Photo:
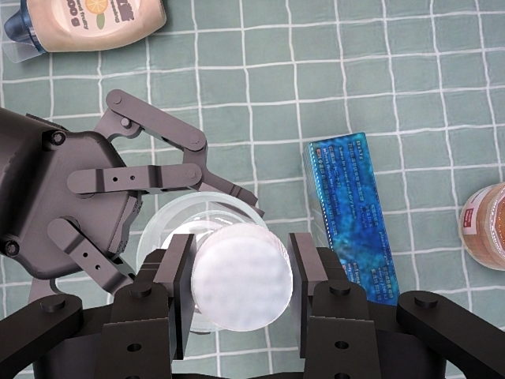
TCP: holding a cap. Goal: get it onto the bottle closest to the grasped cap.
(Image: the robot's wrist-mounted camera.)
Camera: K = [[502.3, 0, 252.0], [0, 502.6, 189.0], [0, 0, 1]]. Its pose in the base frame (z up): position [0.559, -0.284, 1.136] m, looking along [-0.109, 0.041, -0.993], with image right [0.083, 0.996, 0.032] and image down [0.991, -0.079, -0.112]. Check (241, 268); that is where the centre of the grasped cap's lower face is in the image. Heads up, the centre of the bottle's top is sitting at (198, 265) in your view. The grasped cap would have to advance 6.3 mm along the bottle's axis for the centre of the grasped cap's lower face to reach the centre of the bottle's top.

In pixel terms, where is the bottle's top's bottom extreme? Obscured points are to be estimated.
(198, 306)
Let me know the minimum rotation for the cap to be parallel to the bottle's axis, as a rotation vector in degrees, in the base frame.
[-2, -20, 0]
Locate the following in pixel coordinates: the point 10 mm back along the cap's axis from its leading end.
(242, 281)
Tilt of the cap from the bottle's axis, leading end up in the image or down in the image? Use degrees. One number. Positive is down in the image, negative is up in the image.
-20
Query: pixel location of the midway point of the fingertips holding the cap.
(242, 269)
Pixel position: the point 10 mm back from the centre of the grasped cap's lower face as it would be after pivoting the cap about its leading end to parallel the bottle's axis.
(242, 269)
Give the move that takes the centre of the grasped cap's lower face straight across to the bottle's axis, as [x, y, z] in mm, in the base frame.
[-1.9, -14.0, 0.0]
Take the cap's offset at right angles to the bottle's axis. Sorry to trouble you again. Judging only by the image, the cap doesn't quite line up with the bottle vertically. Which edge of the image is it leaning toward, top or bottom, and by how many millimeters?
Bottom, 1 mm
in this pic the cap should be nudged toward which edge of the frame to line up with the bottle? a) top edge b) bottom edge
a
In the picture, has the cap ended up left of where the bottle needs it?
No
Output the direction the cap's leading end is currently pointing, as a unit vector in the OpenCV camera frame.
[-0.02, -0.24, 0.97]
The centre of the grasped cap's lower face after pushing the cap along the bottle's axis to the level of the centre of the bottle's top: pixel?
(241, 267)
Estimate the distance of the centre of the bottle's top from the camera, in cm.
16.8 cm
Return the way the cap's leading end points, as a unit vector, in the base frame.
[-0.35, 0.04, -0.94]
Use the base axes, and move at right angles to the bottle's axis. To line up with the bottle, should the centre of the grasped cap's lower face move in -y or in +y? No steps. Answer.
-y
